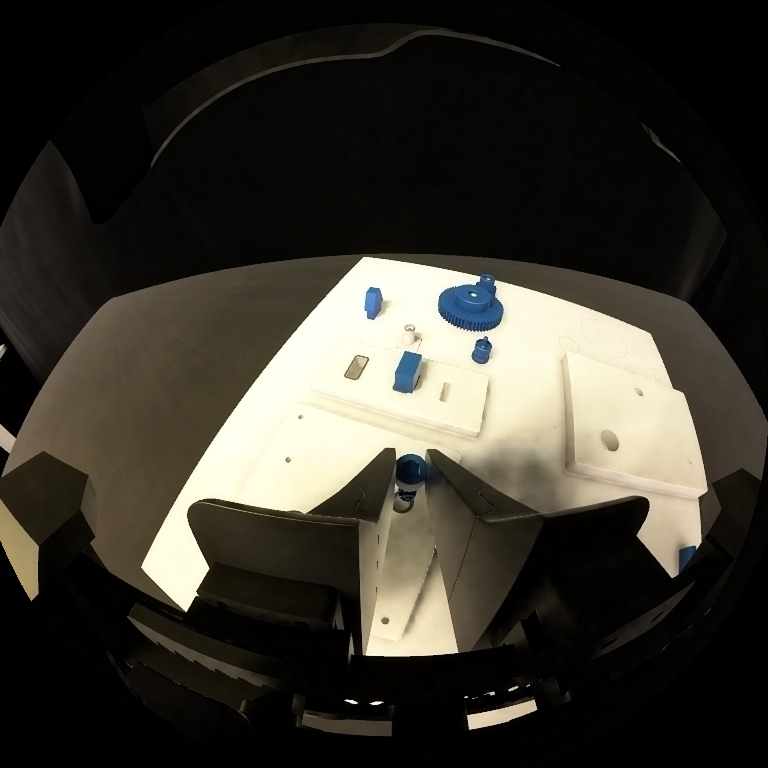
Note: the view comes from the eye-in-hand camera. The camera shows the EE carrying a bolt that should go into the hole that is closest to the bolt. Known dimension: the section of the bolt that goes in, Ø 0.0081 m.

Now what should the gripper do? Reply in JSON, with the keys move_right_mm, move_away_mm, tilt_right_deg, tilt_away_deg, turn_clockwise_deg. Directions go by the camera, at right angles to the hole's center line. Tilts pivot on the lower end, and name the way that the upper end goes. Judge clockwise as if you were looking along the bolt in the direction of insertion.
{"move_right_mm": -2.0, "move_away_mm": 1.6, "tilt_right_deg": 0, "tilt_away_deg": -1, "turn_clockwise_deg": 0}
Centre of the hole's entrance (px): (401, 502)
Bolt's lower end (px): (407, 493)
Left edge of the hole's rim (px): (393, 500)
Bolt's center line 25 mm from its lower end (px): (410, 472)
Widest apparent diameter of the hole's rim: 17 px
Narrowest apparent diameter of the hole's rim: 16 px
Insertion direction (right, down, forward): [0.03, 0.63, 0.77]
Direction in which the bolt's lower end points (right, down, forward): [0.02, 0.65, 0.76]
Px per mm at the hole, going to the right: 1.9
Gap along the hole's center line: 22 mm
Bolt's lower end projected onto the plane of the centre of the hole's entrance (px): (405, 505)
